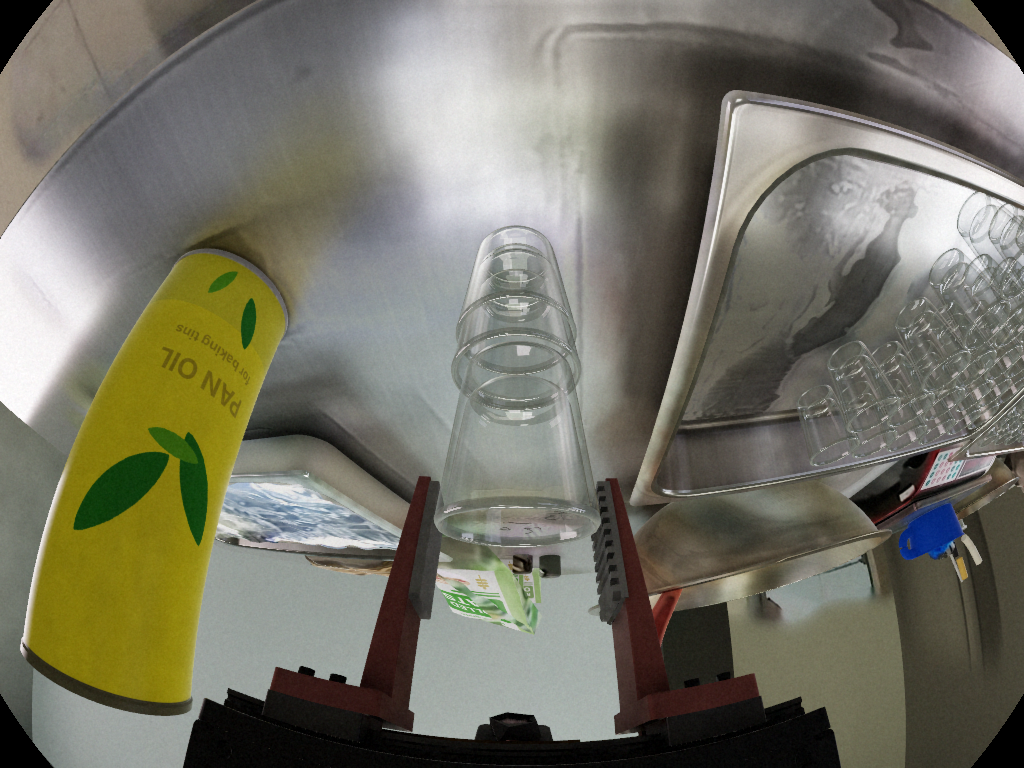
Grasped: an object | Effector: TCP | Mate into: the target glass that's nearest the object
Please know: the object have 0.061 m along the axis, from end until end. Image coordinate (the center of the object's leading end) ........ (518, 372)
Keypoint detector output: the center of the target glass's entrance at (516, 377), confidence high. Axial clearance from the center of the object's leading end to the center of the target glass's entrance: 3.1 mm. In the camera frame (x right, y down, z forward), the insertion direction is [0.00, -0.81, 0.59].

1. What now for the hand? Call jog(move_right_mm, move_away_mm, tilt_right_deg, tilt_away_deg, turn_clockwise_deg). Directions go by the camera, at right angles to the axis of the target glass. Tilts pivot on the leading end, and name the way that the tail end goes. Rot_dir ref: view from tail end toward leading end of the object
jog(-0.8, 6.9, 0, -1, 0)
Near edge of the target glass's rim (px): (515, 336)
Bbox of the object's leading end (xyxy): [465, 338, 570, 401]
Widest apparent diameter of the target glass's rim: 120 px
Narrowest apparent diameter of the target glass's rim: 73 px
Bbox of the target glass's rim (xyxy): [456, 336, 576, 409]
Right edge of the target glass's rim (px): (576, 377)
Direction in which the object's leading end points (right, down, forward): [0.01, -0.82, 0.57]
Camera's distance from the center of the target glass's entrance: 16.3 cm
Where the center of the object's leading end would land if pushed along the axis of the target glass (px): (518, 366)
